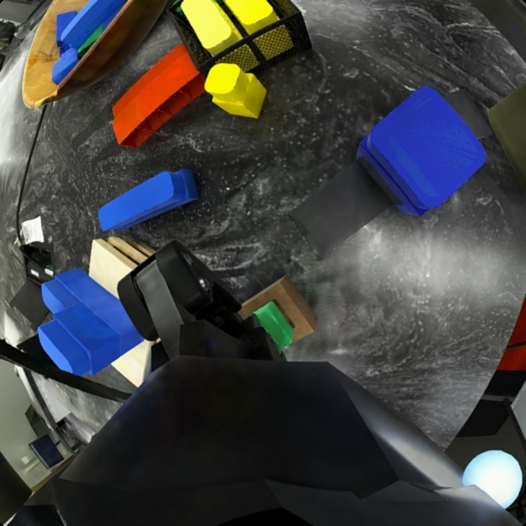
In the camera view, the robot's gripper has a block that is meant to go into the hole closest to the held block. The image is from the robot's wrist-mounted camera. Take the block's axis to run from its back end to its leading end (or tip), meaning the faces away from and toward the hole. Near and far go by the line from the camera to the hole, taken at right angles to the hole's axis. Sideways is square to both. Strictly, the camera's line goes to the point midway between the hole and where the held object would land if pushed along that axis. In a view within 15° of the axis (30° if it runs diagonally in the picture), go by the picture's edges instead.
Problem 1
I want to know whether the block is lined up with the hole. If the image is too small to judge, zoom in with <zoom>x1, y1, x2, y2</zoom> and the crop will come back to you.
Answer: <zoom>190, 240, 340, 390</zoom>
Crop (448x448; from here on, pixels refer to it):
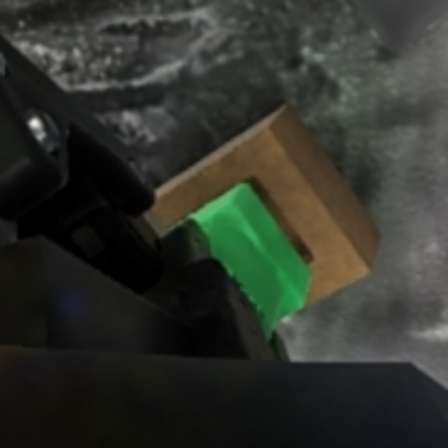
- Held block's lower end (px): (186, 283)
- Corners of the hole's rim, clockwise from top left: (104, 264), (254, 173), (316, 260), (161, 340)
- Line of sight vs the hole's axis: 33.3°
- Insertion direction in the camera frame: [0.31, -0.21, 0.93]
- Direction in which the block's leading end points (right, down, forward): [0.22, -0.15, 0.96]
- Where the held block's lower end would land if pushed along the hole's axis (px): (218, 241)
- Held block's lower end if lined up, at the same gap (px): (171, 307)
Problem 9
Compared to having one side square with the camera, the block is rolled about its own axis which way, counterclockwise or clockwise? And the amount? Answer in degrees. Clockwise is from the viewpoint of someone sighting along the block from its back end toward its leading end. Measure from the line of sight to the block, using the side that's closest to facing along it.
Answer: Clockwise, 24.3°
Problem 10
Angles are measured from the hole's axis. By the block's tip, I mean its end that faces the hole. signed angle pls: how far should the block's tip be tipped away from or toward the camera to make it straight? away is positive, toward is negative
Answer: -6.1°
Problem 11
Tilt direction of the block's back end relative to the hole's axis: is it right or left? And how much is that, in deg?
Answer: Right, 2.3°
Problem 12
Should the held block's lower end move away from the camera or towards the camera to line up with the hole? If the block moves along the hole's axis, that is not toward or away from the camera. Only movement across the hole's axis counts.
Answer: Away
